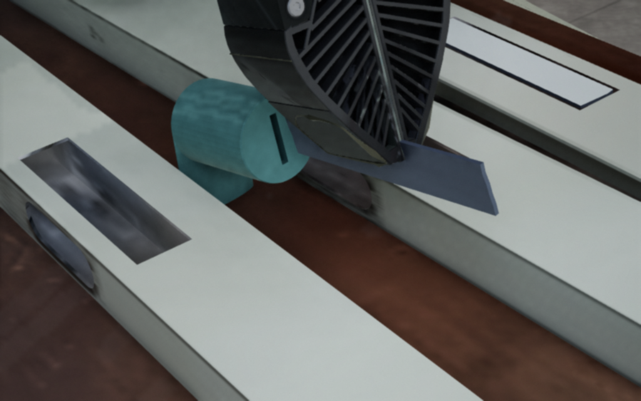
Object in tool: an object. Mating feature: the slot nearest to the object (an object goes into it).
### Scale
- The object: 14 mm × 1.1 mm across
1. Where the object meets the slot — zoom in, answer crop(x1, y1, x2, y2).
crop(190, 40, 330, 180)
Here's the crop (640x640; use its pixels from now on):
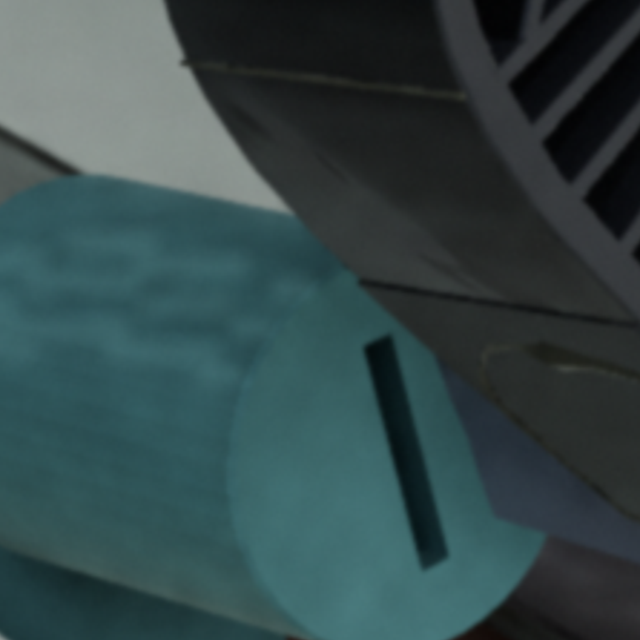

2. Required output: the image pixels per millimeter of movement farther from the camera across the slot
13.1

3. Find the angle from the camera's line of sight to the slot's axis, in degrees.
37

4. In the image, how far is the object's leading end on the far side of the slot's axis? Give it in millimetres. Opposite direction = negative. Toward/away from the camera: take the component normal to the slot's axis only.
-7

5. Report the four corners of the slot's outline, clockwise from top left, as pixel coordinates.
(363, 346), (391, 332), (449, 557), (422, 571)

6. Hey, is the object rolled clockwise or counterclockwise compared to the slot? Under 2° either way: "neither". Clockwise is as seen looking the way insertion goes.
Counterclockwise

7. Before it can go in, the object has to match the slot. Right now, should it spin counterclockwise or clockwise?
clockwise

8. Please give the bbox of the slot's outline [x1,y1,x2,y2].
[363, 332, 449, 571]

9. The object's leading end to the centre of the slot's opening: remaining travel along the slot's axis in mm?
14 mm

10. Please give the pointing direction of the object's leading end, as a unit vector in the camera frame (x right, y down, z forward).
[-0.61, -0.22, 0.76]

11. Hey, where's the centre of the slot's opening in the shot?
(406, 453)

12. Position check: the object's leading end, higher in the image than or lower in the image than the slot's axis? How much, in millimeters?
3 mm higher

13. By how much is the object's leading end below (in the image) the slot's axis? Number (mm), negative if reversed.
-3

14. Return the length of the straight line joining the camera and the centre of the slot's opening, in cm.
37.7 cm

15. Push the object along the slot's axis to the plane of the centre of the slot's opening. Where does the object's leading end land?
(329, 379)
